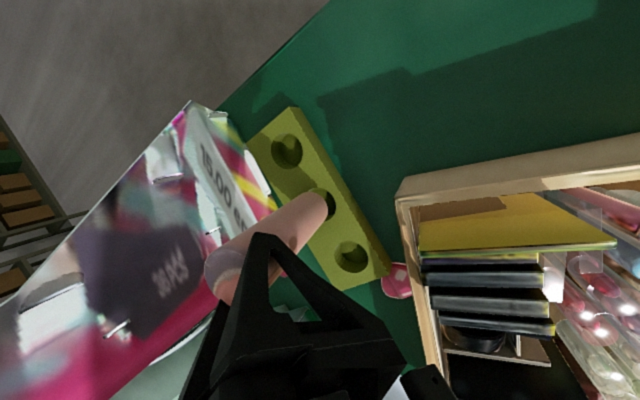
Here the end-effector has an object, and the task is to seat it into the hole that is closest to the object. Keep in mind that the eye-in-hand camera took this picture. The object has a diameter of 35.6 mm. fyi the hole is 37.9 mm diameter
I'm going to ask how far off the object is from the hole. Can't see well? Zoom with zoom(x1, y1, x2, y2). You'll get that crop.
zoom(270, 160, 380, 270)
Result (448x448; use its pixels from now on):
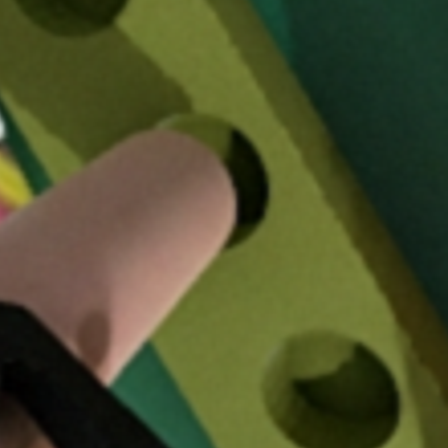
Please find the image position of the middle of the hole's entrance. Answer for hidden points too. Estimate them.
[199, 183]
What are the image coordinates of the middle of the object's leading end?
[167, 198]
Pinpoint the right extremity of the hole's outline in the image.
[269, 192]
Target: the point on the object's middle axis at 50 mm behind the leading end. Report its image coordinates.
[85, 271]
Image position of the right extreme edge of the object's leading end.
[237, 206]
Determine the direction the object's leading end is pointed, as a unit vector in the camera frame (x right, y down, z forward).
[0.29, -0.26, 0.92]
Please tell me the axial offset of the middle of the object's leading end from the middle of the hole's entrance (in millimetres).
17.9 mm
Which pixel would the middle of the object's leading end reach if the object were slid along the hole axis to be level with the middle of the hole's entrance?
[194, 177]
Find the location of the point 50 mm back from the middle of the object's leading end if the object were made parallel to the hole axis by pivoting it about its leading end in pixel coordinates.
[67, 275]
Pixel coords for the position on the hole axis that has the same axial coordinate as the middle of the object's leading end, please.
[172, 205]
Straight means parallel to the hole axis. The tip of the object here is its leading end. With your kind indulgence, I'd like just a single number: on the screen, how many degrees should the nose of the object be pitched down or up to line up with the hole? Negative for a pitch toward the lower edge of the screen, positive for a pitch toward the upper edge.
+1.8°
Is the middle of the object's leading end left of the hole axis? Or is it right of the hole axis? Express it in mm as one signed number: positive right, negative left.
-1.4
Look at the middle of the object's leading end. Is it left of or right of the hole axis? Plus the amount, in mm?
left, 1.4 mm
